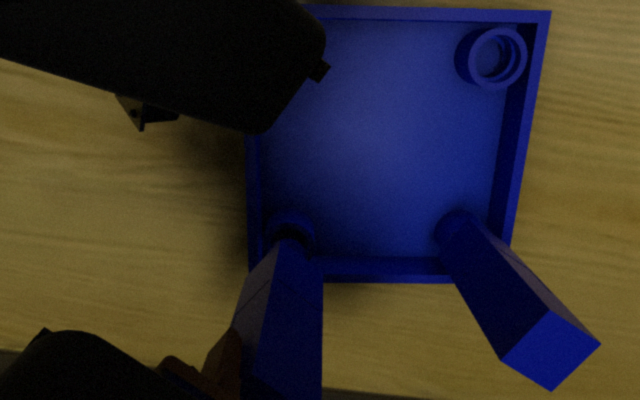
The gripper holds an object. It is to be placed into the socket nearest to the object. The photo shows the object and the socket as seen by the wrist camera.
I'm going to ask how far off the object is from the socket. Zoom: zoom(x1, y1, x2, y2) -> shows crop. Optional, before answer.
zoom(220, 200, 370, 350)
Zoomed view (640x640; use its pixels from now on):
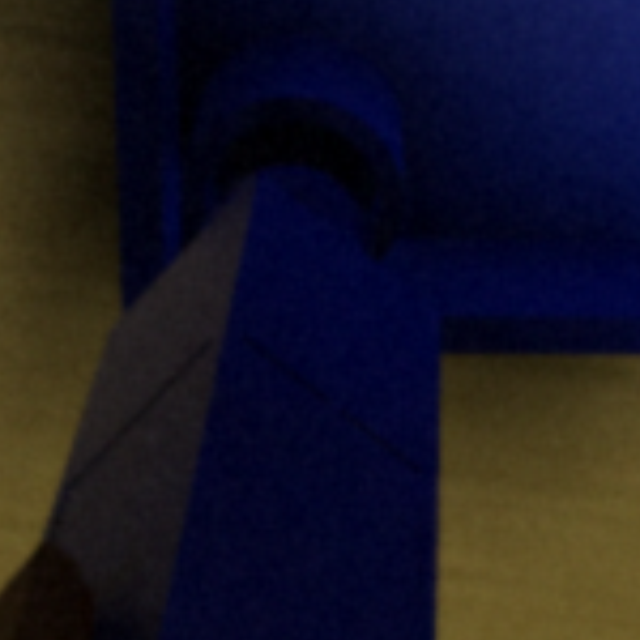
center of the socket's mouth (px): (292, 200)
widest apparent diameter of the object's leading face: 147 px
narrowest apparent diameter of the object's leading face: 133 px
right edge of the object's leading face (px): (365, 237)
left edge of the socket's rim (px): (205, 192)
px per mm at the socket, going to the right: 7.1
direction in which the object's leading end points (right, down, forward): [0.01, -0.35, 0.94]
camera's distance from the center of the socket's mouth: 28.0 cm
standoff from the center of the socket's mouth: 0.0100 m
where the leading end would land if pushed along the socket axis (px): (293, 198)
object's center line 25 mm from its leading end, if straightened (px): (282, 319)
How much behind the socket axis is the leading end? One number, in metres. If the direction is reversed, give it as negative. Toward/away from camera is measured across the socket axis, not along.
-0.0002
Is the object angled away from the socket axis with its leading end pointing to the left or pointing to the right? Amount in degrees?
right, 2.2°
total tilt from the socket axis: 2.5°
